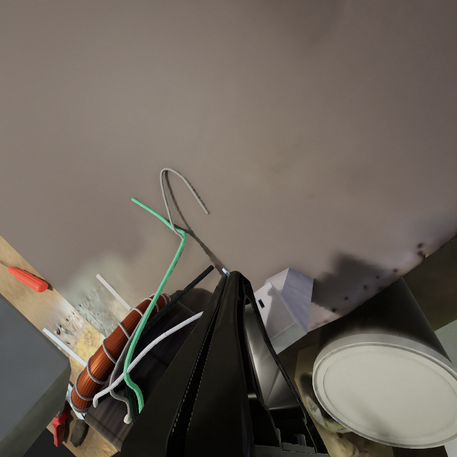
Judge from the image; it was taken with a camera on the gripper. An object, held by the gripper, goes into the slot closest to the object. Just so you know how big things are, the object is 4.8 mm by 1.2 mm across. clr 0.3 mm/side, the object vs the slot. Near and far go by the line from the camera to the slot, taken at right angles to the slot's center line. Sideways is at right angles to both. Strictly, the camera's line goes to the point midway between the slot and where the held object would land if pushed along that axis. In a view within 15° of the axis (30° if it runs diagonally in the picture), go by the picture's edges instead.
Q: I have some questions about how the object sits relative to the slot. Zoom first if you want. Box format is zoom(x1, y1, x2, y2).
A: zoom(210, 260, 310, 360)
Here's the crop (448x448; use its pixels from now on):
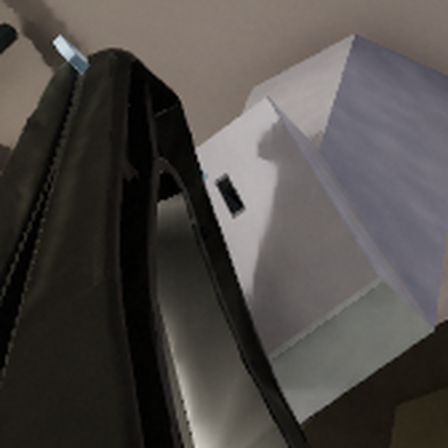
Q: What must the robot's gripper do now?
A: Twist the object 11° clockwise, as seen from its rear end. Then push it straight in.
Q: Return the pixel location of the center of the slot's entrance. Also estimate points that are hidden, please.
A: (230, 195)
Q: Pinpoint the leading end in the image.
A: (197, 169)
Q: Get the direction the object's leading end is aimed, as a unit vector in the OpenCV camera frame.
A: [0.54, 0.60, 0.59]
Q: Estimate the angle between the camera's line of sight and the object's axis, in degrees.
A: 39°
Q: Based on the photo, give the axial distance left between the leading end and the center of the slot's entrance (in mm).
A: 9 mm
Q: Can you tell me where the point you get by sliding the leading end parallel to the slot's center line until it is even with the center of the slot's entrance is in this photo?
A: (229, 198)
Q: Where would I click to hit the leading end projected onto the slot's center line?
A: (197, 165)
